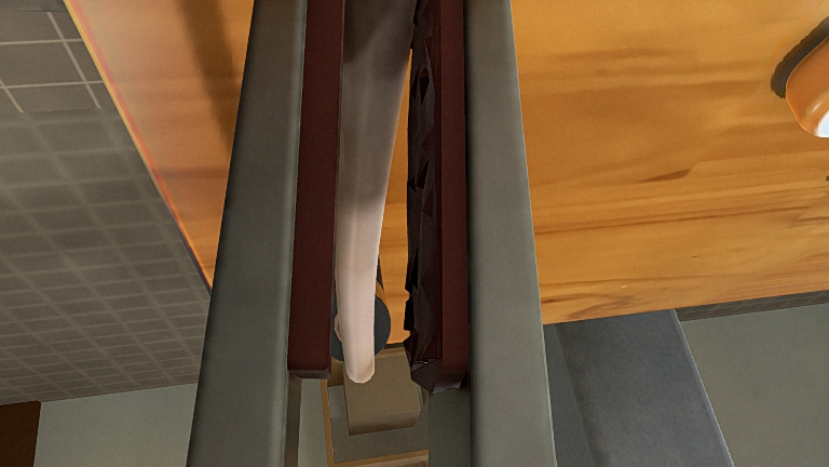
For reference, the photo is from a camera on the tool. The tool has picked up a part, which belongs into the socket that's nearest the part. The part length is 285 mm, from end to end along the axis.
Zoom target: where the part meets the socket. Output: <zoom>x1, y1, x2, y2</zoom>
<zoom>280, 240, 480, 440</zoom>
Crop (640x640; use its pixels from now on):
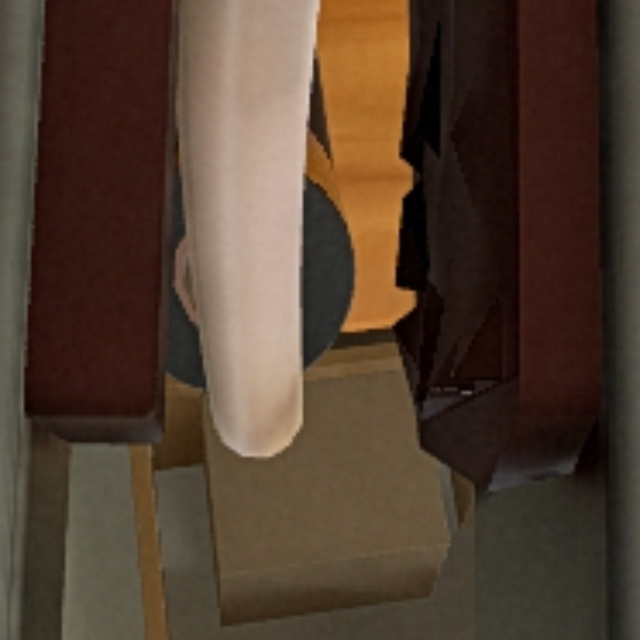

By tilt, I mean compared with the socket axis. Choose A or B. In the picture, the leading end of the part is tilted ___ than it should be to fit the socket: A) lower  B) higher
A

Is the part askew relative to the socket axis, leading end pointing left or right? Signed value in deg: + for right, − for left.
1

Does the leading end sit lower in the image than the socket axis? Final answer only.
Yes

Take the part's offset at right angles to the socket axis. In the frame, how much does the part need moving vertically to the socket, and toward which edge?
9 mm, toward the top edge
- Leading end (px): [257, 412]
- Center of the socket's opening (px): [234, 274]
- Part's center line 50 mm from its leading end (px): [246, 236]
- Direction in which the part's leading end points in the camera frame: [-0.06, 0.45, 0.89]
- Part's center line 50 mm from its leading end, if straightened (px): [256, 591]
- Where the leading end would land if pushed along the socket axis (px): [258, 353]
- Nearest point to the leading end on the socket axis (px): [231, 322]
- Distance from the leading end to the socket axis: 9 mm
